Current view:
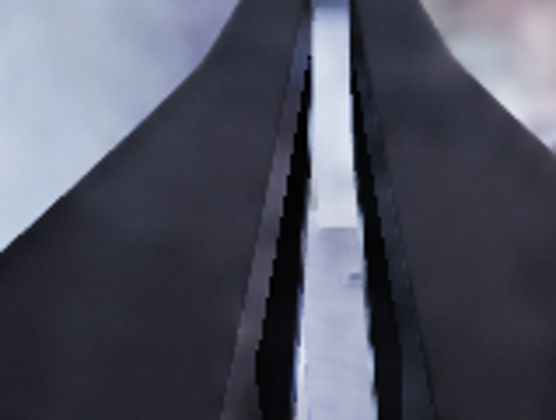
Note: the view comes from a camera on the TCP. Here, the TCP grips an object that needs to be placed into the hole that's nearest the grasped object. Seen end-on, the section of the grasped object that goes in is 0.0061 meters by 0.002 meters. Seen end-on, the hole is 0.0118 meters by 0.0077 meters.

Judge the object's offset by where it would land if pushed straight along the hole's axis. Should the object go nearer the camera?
Yes
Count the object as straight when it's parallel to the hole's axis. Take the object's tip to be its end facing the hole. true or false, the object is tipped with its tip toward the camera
true
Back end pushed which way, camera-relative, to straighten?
Toward the camera.
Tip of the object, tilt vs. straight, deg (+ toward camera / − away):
2.5°
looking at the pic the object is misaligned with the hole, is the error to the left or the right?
to the left
